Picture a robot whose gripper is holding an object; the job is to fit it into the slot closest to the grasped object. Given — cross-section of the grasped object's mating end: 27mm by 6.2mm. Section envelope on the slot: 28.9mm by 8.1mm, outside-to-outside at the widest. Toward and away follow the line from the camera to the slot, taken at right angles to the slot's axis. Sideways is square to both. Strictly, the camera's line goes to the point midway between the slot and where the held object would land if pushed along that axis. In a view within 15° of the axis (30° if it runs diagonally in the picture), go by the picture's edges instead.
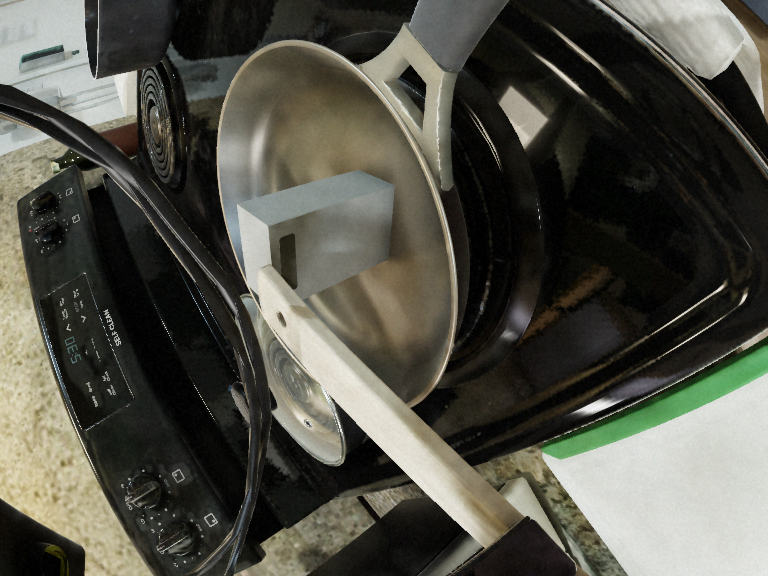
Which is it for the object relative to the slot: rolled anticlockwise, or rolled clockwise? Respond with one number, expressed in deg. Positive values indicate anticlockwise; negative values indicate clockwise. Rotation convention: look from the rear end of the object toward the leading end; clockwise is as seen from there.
0.8
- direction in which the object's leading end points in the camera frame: [-0.65, -0.54, 0.53]
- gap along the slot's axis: 1 mm
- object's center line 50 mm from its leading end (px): [330, 364]
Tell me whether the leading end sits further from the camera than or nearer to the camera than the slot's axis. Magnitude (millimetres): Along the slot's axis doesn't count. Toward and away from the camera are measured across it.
nearer, 4 mm
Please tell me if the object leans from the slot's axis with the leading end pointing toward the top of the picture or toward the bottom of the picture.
up
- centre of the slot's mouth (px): [288, 264]
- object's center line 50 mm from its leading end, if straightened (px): [337, 352]
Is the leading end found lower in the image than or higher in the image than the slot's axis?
lower
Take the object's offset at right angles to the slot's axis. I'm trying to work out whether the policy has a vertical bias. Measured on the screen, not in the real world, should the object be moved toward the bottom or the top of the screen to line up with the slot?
Top
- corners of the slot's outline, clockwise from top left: [278, 238], [294, 232], [297, 287], [283, 294]
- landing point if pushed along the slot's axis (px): [261, 285]
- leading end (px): [263, 286]
